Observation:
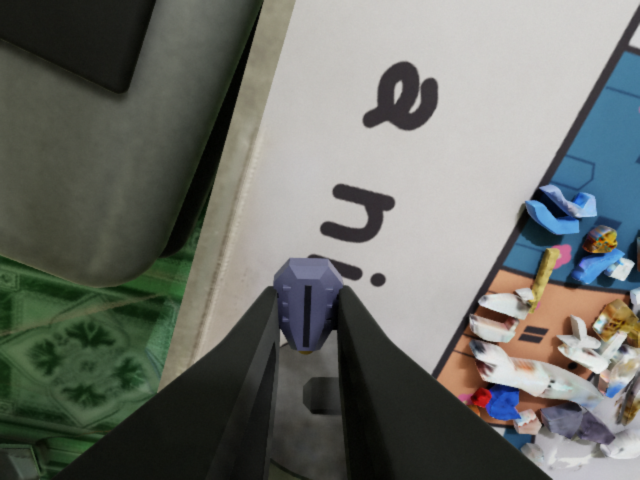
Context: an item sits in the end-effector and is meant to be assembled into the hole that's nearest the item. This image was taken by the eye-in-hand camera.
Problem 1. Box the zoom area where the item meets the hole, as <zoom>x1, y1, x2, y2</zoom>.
<zoom>180, 210, 430, 460</zoom>
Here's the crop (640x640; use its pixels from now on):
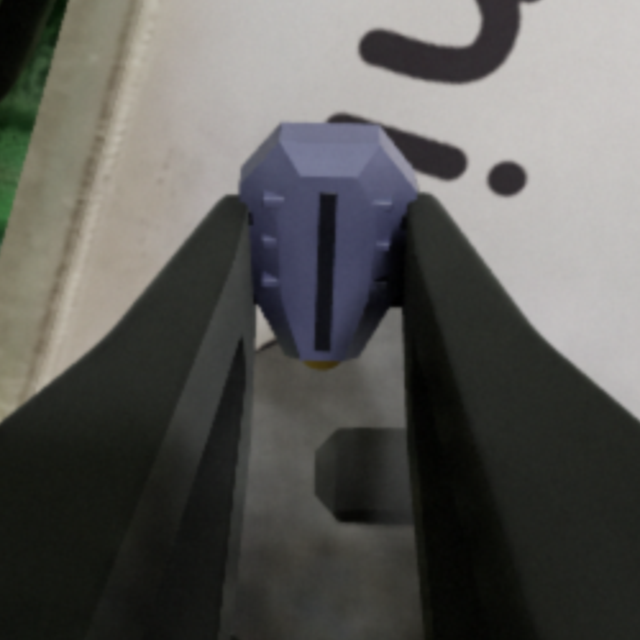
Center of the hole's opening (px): (408, 473)
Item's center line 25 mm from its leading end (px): (328, 163)
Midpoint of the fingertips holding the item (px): (329, 236)
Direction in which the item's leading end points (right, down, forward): [-0.04, 0.89, 0.45]
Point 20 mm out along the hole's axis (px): (420, 335)
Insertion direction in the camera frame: [-0.05, 0.91, 0.40]
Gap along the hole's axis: 17.1 mm
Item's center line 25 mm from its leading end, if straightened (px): (329, 157)
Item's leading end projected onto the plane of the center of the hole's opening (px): (317, 472)
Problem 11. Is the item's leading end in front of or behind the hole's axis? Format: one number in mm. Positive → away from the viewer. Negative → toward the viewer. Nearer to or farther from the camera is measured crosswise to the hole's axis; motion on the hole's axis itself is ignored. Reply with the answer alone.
-0.9
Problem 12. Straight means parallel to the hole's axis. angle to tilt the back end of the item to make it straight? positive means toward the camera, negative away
-3.0°
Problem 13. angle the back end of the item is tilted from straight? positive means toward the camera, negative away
+3.0°
